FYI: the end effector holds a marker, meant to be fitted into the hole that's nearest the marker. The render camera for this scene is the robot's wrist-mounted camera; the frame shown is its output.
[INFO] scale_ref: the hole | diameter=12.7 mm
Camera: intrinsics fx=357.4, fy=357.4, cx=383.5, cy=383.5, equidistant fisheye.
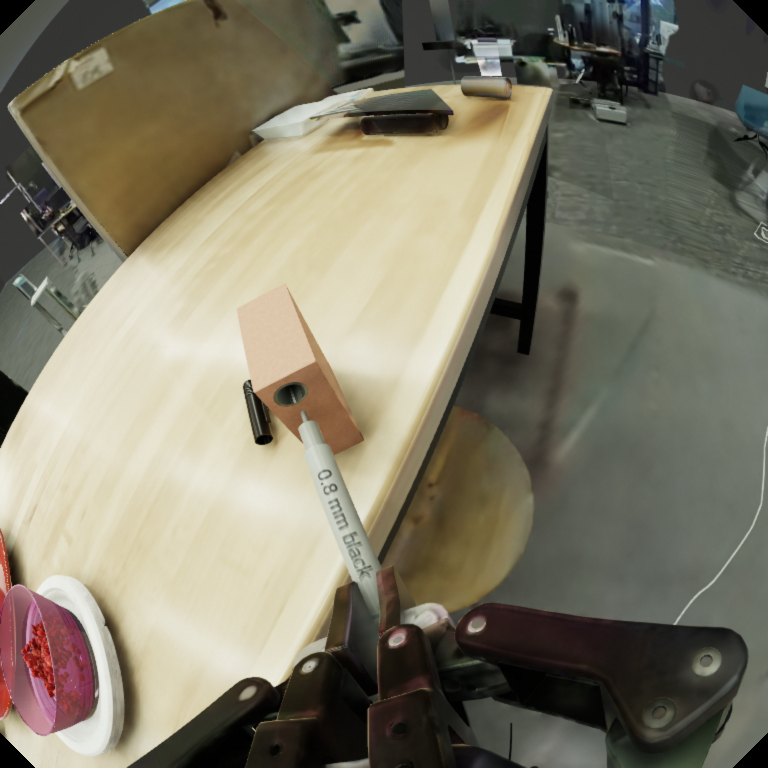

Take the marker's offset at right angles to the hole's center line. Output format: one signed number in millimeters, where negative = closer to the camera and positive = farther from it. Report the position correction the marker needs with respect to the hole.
-9.4
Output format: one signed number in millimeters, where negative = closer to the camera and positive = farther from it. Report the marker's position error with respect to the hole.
9.4
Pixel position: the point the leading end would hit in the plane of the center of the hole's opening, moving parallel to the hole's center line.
[300, 405]
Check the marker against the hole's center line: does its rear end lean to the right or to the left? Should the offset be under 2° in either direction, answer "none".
none
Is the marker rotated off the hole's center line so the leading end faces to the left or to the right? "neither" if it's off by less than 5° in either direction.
neither
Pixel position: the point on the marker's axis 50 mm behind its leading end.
[342, 515]
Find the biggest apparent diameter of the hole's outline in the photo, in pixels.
29 px
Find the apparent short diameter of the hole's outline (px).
19 px
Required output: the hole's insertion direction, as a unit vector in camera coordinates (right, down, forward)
[-0.40, -0.72, 0.57]
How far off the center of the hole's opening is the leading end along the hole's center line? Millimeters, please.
3.2 mm
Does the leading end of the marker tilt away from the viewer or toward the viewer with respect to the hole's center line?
Toward
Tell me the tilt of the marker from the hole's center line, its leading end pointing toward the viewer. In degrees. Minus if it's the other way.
4
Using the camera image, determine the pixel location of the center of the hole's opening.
[291, 394]
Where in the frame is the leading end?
[302, 411]
